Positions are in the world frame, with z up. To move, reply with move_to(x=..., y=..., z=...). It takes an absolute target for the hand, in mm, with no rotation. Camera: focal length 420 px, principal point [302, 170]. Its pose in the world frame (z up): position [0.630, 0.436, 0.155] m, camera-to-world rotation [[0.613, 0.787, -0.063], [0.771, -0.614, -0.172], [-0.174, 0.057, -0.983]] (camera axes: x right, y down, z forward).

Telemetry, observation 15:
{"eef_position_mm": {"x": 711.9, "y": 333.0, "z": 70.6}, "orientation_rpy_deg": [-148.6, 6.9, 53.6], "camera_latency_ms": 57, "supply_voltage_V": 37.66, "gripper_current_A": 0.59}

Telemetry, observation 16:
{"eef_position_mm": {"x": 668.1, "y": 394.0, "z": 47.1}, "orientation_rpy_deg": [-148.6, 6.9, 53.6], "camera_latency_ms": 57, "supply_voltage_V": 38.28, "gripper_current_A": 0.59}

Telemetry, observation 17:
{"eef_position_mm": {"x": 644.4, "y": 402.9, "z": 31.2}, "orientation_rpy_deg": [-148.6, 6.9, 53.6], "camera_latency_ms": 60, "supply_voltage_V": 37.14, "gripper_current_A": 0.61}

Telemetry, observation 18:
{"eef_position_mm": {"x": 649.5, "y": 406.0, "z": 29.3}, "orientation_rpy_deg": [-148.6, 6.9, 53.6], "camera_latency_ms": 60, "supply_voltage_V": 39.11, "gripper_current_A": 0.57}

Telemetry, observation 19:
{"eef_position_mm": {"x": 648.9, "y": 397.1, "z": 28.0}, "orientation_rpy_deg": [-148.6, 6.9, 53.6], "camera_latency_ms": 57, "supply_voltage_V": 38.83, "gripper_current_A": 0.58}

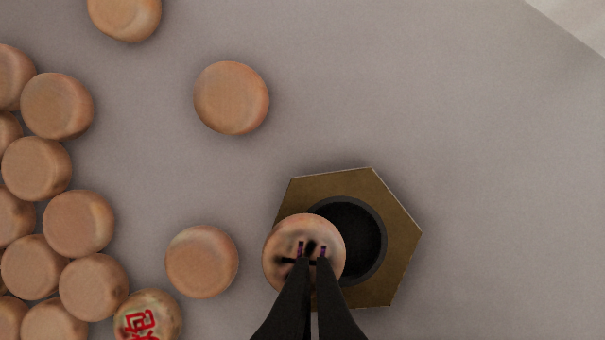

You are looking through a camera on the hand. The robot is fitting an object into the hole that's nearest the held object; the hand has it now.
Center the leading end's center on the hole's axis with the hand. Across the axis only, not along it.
move_to(x=654.8, y=407.3, z=28.0)
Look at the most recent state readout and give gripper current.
0.58 A
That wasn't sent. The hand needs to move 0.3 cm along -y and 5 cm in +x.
move_to(x=698.9, y=394.1, z=28.0)
